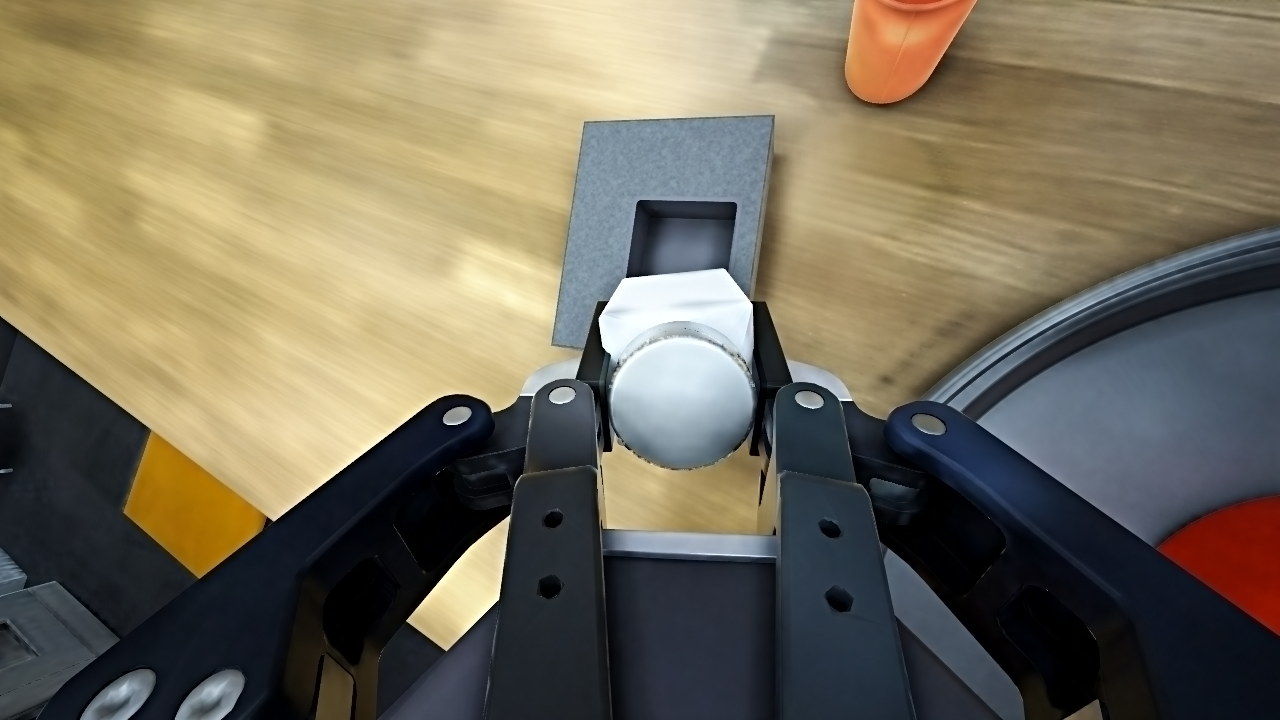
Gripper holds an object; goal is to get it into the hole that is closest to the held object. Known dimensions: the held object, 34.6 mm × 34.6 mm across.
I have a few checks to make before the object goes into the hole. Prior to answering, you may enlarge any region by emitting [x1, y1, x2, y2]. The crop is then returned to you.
[420, 60, 870, 510]
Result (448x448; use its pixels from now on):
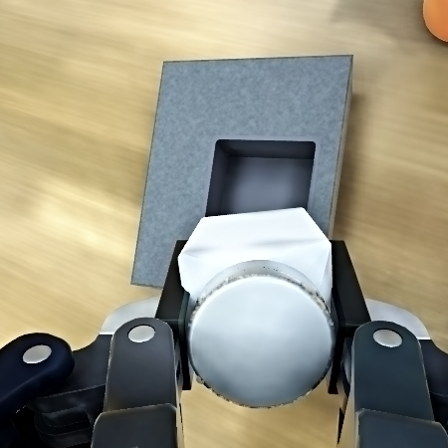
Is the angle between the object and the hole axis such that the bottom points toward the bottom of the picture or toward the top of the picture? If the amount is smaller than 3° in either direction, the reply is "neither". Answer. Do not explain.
up
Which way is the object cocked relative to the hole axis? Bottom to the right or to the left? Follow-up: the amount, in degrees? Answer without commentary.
11.2° left
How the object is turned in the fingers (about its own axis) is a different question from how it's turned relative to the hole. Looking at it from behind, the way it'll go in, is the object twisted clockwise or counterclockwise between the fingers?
counterclockwise
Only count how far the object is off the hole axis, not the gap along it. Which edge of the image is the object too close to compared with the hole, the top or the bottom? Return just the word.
bottom
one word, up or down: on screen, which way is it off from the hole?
down
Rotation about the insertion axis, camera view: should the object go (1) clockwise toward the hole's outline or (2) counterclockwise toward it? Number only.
1
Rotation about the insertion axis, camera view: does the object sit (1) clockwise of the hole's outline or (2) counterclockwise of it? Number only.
2
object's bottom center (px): [256, 262]
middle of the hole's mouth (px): [257, 190]
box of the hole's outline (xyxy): [202, 139, 316, 246]
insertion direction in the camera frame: [0.29, 0.06, 0.96]
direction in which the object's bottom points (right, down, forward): [0.07, -0.35, 0.93]
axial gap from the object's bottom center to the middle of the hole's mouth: 19.6 mm
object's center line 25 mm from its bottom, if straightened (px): [238, 249]
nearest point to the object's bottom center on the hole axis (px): [246, 173]
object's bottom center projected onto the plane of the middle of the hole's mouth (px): [266, 269]
